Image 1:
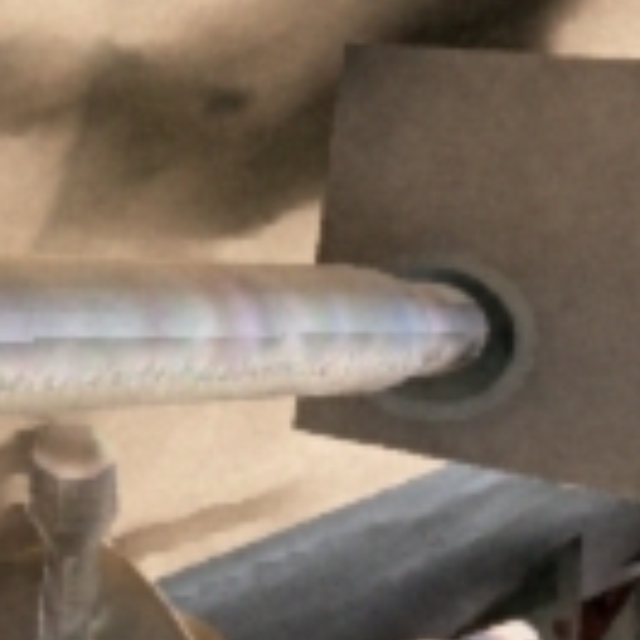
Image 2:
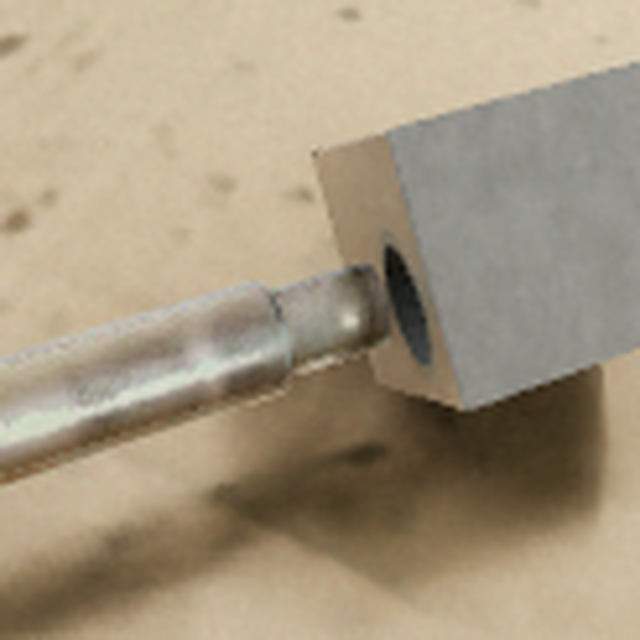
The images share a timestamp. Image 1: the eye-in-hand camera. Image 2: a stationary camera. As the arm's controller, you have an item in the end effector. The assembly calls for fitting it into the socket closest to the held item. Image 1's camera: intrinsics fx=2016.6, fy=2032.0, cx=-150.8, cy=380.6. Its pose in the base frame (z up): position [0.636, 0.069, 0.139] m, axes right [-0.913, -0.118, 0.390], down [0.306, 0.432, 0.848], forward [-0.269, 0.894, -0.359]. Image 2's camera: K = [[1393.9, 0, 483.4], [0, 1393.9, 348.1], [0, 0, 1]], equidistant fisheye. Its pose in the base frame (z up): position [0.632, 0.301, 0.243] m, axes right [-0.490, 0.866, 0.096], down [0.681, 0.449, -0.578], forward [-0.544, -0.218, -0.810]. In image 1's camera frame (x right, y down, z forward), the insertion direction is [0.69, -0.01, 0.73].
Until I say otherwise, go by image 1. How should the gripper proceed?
Shift the item 1 mm down in the image and 2 mm farther from the camera. Then slide it straight in.
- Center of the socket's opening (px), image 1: (430, 335)
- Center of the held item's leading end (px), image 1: (429, 327)
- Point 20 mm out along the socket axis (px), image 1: (330, 334)
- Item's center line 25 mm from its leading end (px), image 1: (302, 331)
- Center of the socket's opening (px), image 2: (407, 305)
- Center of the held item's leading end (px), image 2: (378, 302)
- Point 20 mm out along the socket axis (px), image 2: (276, 348)
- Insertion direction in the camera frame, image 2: [0.89, -0.31, 0.33]
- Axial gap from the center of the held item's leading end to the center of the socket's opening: 4 mm
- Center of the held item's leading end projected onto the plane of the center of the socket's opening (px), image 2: (401, 295)
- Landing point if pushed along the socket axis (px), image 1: (446, 328)
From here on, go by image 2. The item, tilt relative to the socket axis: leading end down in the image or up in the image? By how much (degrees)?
1 deg down
